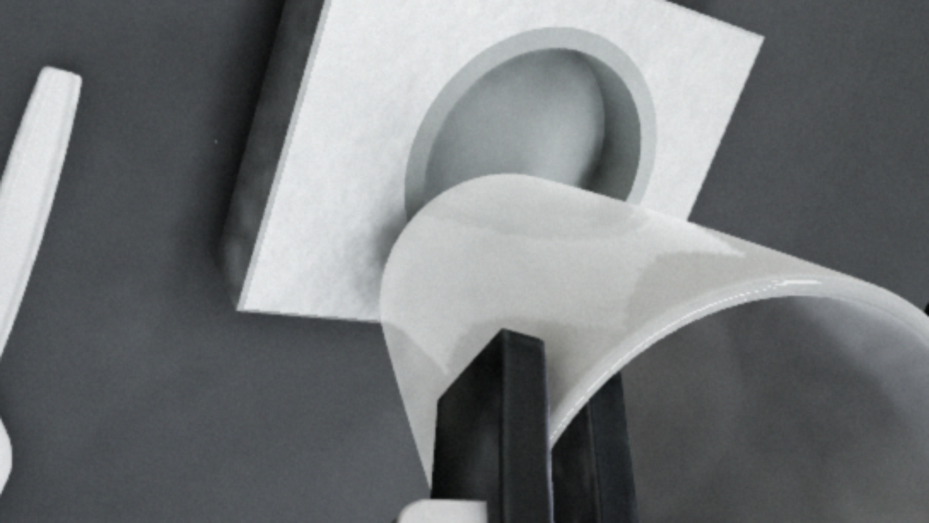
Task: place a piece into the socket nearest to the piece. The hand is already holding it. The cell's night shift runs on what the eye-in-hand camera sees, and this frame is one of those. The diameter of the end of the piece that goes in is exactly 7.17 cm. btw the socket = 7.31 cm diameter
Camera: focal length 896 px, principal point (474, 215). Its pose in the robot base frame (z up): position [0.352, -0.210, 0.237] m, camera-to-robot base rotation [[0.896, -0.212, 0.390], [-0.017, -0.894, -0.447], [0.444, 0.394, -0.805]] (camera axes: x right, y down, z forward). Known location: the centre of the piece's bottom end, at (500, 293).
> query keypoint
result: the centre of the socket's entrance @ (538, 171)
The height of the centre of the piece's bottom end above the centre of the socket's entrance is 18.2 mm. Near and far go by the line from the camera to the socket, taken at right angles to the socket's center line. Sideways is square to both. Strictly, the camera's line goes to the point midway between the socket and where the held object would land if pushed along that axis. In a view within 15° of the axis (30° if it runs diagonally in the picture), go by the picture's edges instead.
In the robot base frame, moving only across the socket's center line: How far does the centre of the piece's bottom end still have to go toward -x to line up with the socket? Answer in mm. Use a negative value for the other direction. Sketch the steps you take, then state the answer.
Move toward the bottom of the picture ≈ -33.9 mm, along [-0.73, -0.68, 0.00]
Move away from the viewer ≈ -3.5 mm, along [0.68, -0.73, 0.00]
x: -33.9 × -0.73 + -3.5 × 0.68 = 22.4 mm
=> -22.4
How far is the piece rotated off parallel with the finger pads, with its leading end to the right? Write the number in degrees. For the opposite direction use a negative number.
-1
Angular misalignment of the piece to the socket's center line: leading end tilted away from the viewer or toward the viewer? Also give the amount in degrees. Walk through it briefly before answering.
Leading end at (500, 293)
50 mm back along its center line: (565, 358)
If it were straight, that would be at (599, 392)
The difference has a component of 41.3 px toward the viewer
At about 2.96 px/mm, that's 41.3 / 2.96 = 14.0 mm
Its tail end leans asin(14.0 / 50) = 16° that way, so its leading end points away from the viewer
=> Away, 16 degrees
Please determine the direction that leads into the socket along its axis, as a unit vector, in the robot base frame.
[0.00, 0.00, -1.00]
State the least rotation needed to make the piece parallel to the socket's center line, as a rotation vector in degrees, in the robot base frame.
[13, 10, 0]
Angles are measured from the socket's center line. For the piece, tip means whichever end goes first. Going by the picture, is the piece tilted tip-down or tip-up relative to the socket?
tip-down
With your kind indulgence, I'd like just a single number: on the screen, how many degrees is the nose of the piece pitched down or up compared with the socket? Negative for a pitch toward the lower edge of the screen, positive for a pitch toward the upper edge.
-2°
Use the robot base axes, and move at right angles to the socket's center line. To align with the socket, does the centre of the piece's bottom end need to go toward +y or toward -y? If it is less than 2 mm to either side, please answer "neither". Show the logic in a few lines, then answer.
Move toward the bottom of the picture ≈ -33.9 mm, along [-0.73, -0.68, 0.00]
Move away from the viewer ≈ -3.5 mm, along [0.68, -0.73, 0.00]
y: -33.9 × -0.68 + -3.5 × -0.73 = 25.6 mm
=> +y
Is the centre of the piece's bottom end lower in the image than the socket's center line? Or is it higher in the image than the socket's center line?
Lower
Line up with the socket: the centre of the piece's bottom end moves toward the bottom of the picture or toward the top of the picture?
Up
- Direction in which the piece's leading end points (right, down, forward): [-0.27, -0.21, 0.94]
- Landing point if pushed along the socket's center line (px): (471, 265)
